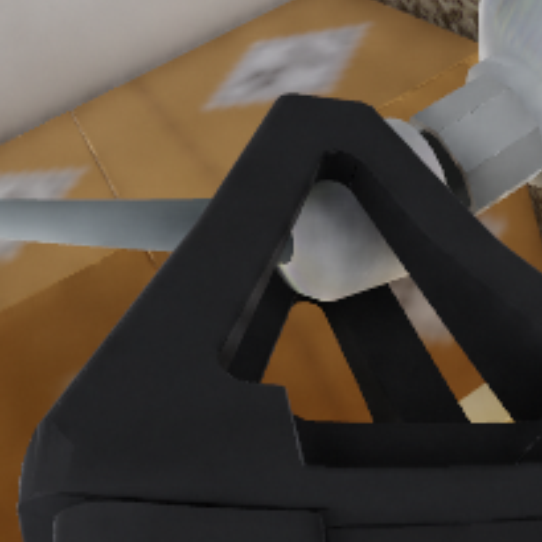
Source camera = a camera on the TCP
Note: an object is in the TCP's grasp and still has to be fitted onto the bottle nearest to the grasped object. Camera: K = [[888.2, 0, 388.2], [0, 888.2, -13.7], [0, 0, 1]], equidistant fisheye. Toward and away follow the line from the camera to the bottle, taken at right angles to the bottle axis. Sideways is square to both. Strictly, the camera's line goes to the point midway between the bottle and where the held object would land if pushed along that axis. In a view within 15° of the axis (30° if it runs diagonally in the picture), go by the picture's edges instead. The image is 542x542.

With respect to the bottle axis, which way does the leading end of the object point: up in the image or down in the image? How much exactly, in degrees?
down, 12 degrees
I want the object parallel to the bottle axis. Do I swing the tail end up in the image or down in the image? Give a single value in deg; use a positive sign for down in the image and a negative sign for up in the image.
+12
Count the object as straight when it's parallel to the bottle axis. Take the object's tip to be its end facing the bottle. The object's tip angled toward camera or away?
away
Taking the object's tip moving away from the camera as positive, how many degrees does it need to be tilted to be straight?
-17°
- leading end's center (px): [402, 194]
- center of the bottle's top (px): [439, 170]
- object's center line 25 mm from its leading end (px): [263, 233]
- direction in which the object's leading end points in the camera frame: [0.82, -0.11, 0.57]
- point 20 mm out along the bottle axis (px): [335, 233]
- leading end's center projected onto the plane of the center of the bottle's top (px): [440, 171]
